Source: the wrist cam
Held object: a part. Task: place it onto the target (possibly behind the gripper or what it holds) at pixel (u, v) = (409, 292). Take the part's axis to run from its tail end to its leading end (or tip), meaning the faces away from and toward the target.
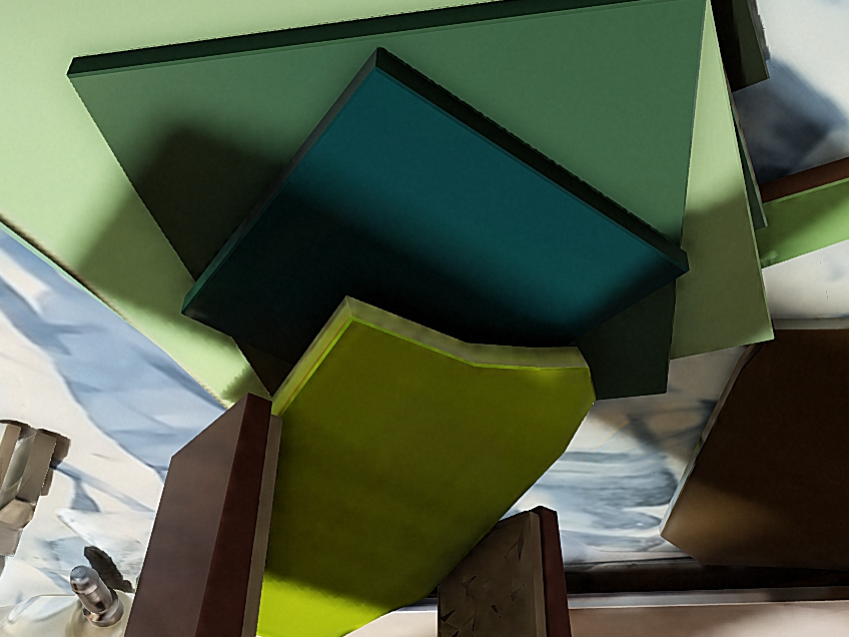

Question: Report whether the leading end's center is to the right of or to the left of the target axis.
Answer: Left

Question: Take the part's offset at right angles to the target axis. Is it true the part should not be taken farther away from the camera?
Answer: Yes

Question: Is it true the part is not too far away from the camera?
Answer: No

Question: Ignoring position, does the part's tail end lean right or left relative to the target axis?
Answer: Right

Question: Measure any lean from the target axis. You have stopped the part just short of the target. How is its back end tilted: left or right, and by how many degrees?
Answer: Right, 13°

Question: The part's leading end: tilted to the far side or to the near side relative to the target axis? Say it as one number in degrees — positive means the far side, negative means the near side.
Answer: 18

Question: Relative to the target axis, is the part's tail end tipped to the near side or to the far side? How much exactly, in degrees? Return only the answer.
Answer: Near side, 18°
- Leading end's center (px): x=368, y=478
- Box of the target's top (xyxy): [157, 66, 695, 429]
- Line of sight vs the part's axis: 46°
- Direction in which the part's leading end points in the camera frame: [-0.17, -0.60, 0.78]
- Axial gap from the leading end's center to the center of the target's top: 16.0 mm
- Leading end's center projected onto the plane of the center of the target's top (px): x=376, y=389
